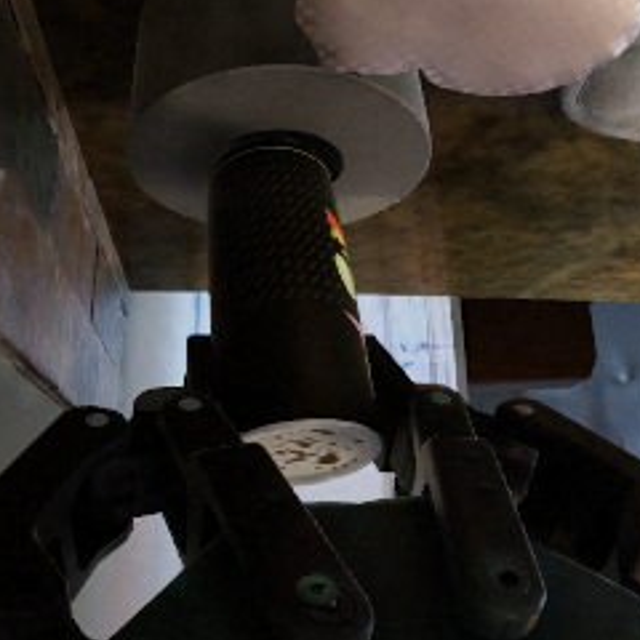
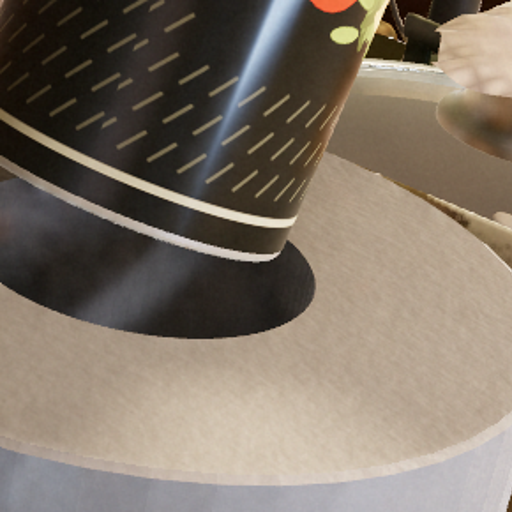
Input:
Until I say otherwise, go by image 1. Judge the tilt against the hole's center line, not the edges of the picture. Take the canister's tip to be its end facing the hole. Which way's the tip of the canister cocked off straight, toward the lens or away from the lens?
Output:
Away
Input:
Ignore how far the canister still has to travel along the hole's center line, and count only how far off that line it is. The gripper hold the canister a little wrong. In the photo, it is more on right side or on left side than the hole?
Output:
Left side
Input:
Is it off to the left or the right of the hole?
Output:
left
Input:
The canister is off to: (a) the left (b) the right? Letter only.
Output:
a
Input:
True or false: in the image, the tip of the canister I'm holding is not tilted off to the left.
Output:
False
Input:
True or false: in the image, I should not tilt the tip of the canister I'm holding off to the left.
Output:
True
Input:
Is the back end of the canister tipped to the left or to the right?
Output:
right
